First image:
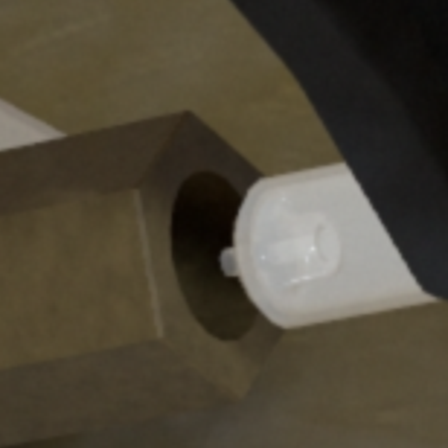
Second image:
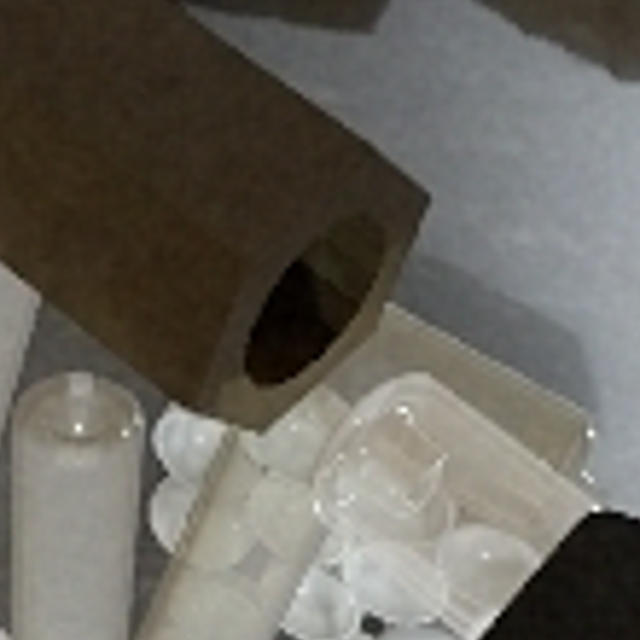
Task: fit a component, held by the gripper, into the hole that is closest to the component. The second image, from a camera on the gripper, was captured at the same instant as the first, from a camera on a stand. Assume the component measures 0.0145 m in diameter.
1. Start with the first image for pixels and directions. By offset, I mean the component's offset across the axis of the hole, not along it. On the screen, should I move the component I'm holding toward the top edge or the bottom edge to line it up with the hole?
top

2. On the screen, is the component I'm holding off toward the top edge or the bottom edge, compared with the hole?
bottom

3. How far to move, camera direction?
6.7 mm away from the camera.
